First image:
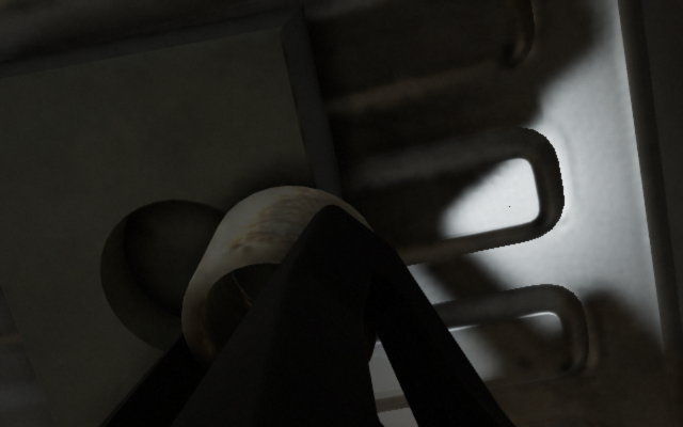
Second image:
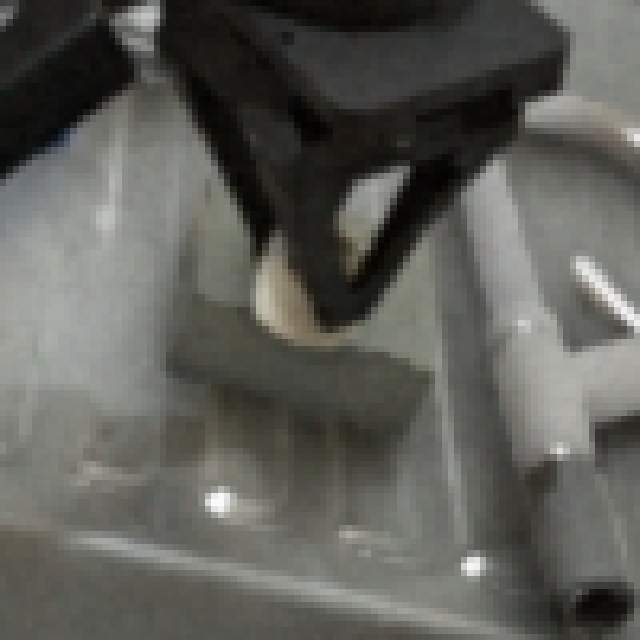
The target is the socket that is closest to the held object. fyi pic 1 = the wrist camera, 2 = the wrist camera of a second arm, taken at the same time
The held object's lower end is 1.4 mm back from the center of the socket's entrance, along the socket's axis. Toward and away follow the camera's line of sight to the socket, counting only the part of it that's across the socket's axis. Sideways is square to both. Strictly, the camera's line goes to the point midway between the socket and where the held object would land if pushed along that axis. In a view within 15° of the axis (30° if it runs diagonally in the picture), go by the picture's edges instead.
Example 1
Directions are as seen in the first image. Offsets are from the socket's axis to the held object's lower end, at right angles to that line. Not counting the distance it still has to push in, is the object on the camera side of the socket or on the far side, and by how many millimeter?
On the camera side, 14 mm.
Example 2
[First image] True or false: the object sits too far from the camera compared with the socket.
False
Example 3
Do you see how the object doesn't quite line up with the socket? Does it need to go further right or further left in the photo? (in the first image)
It needs to go further left.
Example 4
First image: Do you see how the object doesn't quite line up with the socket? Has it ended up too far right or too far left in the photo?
It's ended up too far right.
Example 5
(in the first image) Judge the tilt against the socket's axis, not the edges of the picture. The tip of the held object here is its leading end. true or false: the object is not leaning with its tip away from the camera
true
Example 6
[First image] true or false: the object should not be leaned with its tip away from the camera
false
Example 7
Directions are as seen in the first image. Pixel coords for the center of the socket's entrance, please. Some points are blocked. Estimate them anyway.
[186, 281]
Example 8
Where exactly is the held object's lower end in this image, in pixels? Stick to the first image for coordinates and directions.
[298, 260]
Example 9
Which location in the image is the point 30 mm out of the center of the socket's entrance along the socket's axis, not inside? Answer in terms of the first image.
[129, 378]
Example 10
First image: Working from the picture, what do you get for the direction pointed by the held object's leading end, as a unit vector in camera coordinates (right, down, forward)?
[0.11, -0.47, 0.88]
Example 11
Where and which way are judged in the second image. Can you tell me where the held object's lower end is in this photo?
[305, 312]
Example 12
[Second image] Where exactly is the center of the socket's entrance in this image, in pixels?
[300, 266]
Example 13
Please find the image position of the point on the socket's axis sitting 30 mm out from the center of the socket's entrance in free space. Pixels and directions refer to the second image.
[336, 183]
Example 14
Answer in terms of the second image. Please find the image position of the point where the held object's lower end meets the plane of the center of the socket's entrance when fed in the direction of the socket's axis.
[303, 316]
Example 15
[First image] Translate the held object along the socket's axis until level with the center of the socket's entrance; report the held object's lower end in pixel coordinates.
[299, 257]
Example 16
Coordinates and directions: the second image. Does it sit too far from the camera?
No.
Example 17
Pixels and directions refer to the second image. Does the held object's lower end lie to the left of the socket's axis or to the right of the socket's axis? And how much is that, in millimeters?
Right, 6 mm
